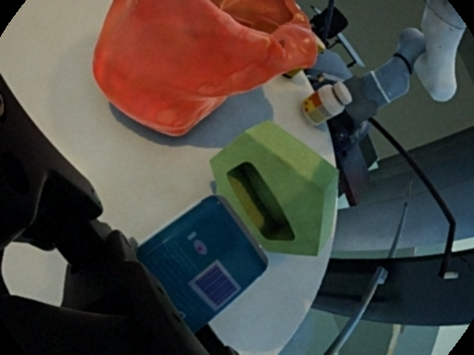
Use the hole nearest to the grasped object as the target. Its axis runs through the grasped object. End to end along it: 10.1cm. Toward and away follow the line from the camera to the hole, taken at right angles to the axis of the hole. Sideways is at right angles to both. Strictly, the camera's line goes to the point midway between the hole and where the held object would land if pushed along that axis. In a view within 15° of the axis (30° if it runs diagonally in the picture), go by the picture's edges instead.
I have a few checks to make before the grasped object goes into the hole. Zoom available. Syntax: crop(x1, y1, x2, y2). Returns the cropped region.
crop(140, 110, 380, 350)
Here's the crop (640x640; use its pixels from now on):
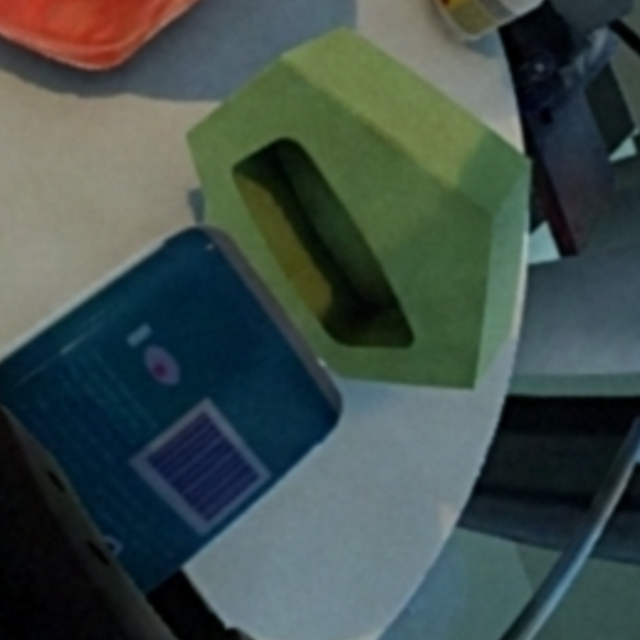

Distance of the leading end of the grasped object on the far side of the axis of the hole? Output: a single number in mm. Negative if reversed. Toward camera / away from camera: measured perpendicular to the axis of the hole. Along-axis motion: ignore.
-3

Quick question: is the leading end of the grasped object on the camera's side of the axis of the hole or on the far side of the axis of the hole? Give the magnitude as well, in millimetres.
3 mm to the camera's side

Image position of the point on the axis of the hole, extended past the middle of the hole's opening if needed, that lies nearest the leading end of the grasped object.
(252, 312)

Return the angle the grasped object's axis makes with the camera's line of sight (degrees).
72

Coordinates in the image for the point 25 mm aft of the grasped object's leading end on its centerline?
(183, 384)

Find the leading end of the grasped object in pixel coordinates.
(263, 317)

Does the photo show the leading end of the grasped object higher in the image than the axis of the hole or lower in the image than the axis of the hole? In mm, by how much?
3 mm lower

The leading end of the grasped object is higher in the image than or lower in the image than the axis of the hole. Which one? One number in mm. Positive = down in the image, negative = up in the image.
3

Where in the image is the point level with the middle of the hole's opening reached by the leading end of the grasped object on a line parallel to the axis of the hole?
(330, 258)

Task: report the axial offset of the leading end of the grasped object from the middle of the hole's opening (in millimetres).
25

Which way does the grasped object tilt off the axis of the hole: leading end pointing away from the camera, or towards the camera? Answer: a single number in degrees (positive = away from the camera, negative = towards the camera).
-6

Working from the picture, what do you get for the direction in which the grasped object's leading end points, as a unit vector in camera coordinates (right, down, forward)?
[0.72, -0.52, 0.46]

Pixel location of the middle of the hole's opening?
(318, 255)
